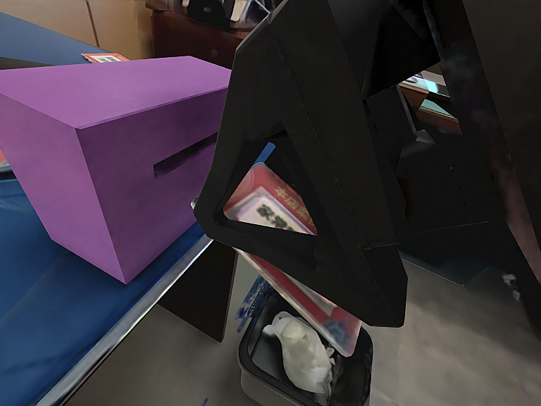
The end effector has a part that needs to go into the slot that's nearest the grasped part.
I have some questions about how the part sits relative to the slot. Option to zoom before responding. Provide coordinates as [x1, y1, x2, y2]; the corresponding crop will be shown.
[100, 100, 320, 320]
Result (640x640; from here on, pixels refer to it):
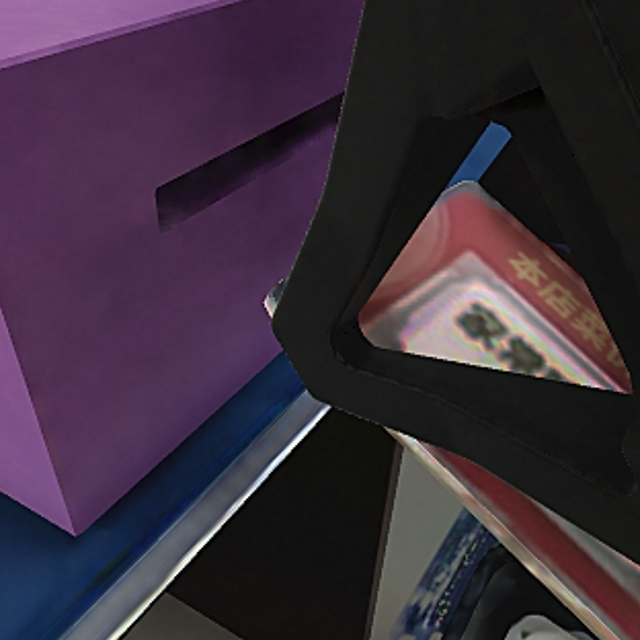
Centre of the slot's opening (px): (291, 138)
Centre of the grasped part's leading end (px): (381, 229)
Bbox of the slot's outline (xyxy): [154, 70, 384, 234]
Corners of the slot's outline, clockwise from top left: (154, 189), (384, 70), (380, 105), (160, 234)
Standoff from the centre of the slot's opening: 21 mm
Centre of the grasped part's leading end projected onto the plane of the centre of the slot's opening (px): (285, 186)
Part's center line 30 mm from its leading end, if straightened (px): (528, 293)
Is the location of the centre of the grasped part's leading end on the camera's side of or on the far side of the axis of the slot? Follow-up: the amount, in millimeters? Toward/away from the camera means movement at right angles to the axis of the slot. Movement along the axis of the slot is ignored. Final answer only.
Far side, 4 mm
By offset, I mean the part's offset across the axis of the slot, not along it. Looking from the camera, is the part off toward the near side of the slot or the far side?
Far side
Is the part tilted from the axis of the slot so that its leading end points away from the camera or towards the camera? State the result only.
Towards
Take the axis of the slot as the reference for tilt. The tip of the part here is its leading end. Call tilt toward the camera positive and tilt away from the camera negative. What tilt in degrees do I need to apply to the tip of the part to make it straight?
-4°
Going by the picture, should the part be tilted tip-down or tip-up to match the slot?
tip-down
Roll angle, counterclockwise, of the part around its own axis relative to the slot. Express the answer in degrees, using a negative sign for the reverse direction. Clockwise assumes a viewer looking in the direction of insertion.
-2
